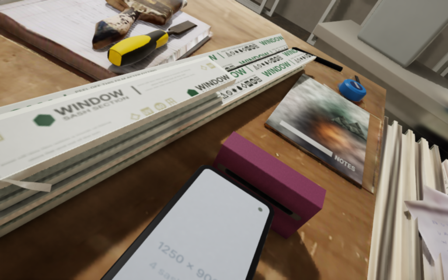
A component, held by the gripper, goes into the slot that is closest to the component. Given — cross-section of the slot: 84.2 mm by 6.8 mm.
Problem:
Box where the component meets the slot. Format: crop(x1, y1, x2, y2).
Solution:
crop(130, 10, 400, 280)
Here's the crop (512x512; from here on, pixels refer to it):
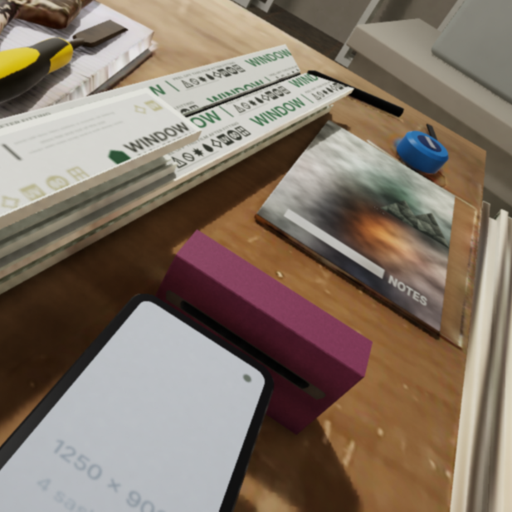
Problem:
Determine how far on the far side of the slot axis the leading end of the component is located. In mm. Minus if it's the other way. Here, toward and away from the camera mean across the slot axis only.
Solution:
-15.8
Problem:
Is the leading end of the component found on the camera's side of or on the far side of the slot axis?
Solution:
camera's side
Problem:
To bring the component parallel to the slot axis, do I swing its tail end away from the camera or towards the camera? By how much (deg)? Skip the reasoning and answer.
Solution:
away, 7 degrees
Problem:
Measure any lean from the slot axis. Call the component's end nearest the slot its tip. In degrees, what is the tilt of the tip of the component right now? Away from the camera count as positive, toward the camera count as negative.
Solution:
+7°
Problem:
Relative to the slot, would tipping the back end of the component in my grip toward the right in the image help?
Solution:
No
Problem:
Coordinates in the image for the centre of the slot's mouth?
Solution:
(242, 344)
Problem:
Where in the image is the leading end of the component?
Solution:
(206, 332)
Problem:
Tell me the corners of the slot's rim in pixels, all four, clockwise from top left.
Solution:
(182, 299), (310, 384), (304, 390), (178, 306)
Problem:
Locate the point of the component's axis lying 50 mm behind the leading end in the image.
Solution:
(169, 398)
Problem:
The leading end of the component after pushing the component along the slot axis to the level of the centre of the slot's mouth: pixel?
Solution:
(221, 309)
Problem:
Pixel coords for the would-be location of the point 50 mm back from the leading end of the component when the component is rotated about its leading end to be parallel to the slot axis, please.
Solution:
(162, 404)
